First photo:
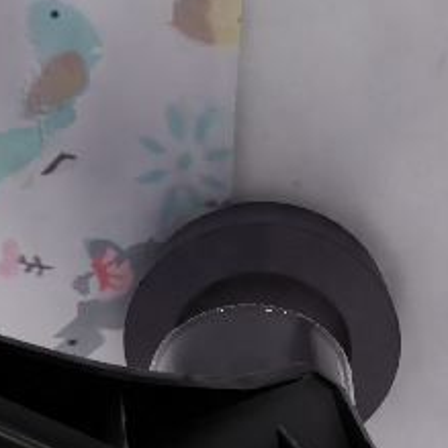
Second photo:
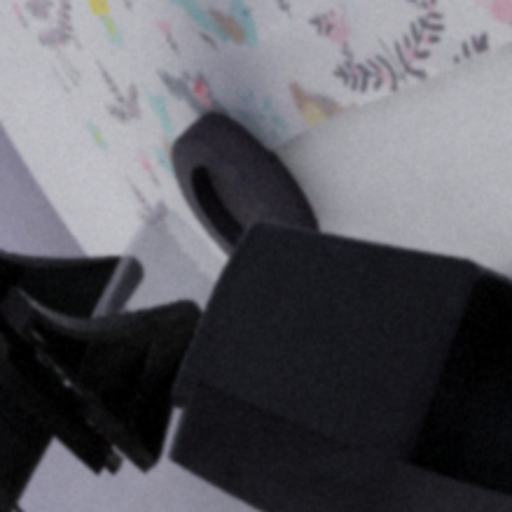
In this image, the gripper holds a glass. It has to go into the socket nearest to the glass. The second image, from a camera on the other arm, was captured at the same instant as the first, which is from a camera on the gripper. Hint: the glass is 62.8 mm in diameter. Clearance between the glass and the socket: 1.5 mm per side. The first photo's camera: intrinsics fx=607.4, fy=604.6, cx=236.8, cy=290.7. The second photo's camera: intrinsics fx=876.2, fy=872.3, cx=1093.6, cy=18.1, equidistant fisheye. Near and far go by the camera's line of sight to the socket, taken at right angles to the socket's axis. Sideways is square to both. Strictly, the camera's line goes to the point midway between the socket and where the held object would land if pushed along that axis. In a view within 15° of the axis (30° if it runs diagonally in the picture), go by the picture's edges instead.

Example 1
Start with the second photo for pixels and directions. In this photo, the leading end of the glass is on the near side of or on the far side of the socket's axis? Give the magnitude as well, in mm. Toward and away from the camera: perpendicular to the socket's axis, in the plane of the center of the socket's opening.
8 mm to the near side

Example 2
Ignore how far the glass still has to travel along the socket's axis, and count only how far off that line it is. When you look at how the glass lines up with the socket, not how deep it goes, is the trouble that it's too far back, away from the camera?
No

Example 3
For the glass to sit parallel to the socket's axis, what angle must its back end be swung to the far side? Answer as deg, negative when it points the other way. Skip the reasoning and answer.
-7

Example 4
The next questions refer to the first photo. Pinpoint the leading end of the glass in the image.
(249, 385)

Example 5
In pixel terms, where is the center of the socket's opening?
(260, 353)

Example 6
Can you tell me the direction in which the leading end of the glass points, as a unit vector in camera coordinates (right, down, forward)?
[0.02, -0.54, 0.84]

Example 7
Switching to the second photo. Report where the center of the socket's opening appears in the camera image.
(231, 217)

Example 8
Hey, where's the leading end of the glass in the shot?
(197, 249)

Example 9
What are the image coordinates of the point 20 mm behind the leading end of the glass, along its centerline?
(175, 277)

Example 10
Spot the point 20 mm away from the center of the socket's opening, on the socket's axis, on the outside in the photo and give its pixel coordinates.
(209, 241)

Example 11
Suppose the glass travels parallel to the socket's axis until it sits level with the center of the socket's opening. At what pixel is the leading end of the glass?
(231, 210)

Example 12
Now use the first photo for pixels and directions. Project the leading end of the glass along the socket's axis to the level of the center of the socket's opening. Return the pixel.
(253, 335)

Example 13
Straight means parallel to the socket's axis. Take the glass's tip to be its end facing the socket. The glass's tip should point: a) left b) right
b

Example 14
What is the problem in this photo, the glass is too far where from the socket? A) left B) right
A

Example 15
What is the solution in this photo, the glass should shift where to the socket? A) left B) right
B
